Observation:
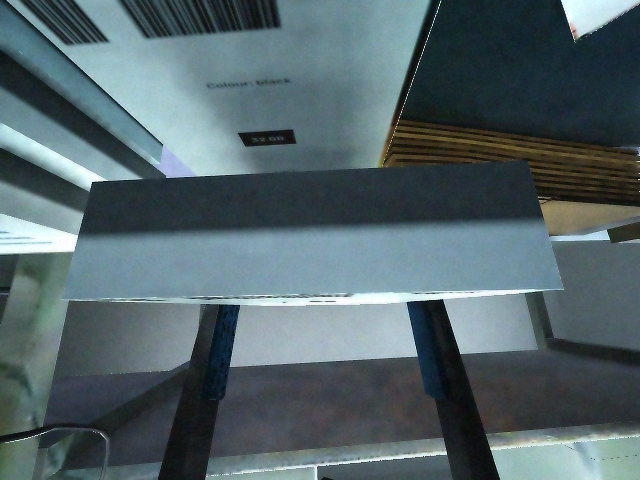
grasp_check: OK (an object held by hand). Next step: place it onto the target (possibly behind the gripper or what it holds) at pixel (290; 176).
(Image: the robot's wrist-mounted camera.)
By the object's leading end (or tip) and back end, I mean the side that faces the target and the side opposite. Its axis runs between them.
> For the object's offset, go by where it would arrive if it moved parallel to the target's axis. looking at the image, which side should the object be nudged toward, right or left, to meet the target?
left
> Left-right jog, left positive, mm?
14.4 mm
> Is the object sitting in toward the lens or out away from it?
out
